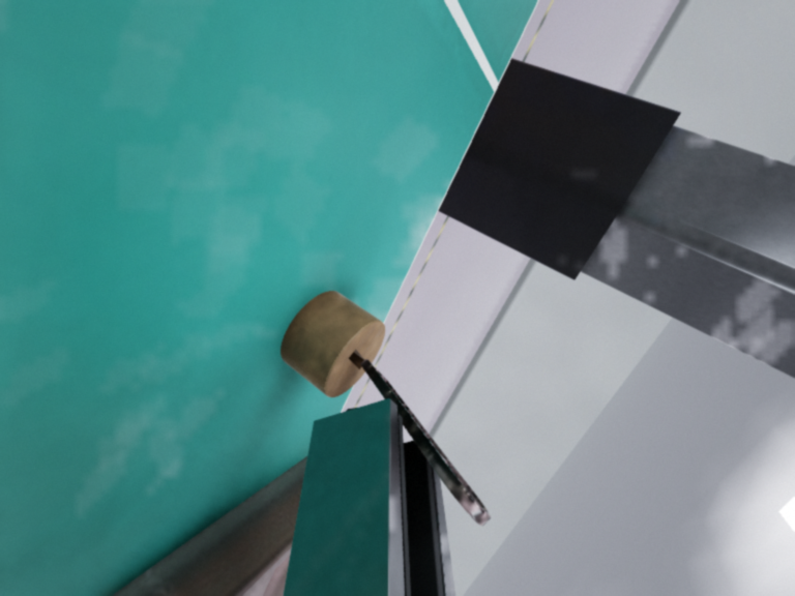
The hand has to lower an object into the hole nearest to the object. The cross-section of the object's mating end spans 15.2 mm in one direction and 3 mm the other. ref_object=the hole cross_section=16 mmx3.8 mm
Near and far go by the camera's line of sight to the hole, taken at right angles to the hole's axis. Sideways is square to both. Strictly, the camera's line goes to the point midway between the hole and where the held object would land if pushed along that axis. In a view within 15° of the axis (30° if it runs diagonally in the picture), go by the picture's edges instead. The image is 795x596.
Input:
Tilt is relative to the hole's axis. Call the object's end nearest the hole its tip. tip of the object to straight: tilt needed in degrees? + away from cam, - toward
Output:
-29°

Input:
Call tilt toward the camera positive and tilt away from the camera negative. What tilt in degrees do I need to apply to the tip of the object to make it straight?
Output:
+29°

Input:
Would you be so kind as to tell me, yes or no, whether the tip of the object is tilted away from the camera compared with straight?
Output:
Yes

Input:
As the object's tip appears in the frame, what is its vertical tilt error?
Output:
Tip tilted up
